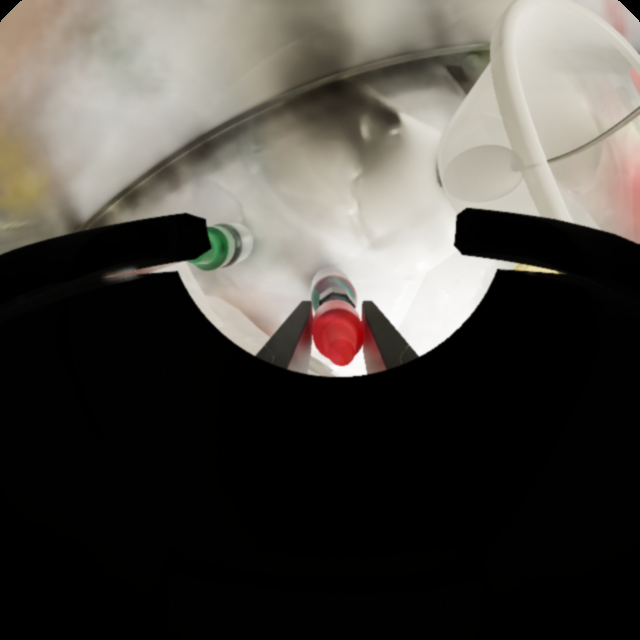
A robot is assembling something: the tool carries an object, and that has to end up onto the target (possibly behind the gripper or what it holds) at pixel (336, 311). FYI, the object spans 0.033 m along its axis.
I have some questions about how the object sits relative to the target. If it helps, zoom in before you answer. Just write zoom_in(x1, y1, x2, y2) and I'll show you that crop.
zoom_in(270, 280, 380, 390)
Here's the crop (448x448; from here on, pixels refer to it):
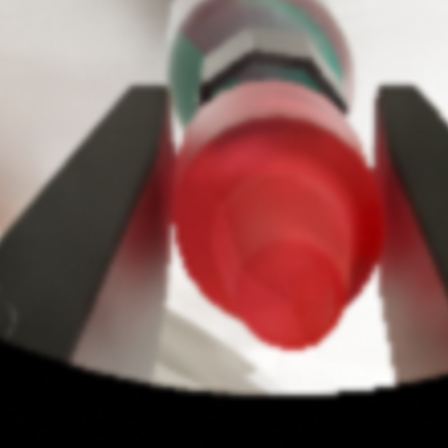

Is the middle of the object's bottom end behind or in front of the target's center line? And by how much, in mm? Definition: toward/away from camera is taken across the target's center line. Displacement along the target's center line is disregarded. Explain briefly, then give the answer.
Leading end at [272, 178], target at [269, 126]
Gap along the axis ≈ 2.2 mm
Pushed straight on, it lands at [271, 172]
Its miss has a component of 45.8 px away from the viewer
Scale that way ≈ 9.0 px/mm
Offset = 45.8 / 9.0 = 5.1 mm
Answer: 5.1 mm behind
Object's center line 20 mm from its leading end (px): [274, 243]
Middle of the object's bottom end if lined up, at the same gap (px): [269, 132]
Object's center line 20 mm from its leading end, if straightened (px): [278, 247]
